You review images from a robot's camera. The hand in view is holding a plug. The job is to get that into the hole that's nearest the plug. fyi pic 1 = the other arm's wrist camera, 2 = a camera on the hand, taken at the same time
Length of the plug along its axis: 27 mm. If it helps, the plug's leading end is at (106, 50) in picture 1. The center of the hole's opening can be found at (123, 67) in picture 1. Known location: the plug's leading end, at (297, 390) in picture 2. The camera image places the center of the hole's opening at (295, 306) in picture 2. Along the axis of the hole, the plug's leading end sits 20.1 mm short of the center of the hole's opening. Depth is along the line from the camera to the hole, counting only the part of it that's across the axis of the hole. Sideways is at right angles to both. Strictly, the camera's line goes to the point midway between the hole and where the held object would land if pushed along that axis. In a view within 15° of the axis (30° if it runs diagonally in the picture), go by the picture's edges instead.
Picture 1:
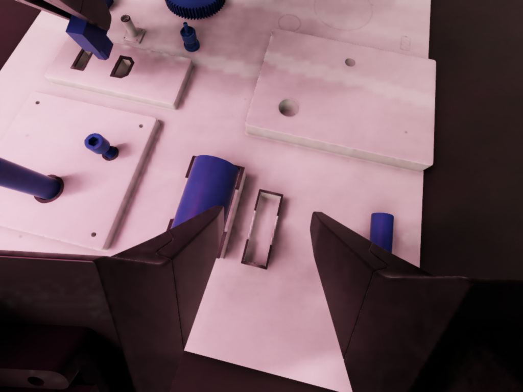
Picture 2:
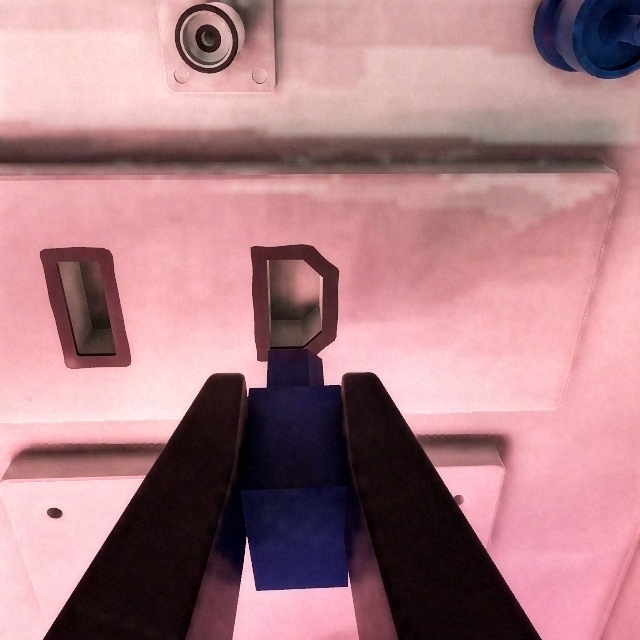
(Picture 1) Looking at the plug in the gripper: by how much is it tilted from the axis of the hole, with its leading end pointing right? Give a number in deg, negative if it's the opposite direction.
6
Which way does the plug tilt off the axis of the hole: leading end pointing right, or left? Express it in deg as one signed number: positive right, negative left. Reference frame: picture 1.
6
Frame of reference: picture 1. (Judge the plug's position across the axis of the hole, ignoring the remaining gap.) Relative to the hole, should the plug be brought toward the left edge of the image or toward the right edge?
It should be brought toward the right edge.
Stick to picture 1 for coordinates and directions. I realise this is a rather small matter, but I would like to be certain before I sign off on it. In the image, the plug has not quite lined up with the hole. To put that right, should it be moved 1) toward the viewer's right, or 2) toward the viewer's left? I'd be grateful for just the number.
1
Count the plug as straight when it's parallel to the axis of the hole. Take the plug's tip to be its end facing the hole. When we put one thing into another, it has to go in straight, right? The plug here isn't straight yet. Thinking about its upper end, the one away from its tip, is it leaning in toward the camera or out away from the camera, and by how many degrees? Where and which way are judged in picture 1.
In toward the camera, 4 degrees.
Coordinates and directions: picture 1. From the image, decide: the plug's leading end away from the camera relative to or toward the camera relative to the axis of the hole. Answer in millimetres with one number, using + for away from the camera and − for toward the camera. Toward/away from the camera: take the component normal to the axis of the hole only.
-2.8
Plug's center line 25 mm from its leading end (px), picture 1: (80, 21)
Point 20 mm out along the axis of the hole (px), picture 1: (108, 46)
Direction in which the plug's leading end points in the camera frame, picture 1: [0.02, 0.15, 0.99]
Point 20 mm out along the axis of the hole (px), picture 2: (297, 367)
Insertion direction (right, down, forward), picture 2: [-0.05, -0.49, 0.87]
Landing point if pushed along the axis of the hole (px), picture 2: (295, 326)
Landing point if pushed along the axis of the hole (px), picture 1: (121, 71)
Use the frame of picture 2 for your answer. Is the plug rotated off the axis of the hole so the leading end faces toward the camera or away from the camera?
Toward
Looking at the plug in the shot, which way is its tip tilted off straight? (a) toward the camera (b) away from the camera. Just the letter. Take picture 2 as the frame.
a
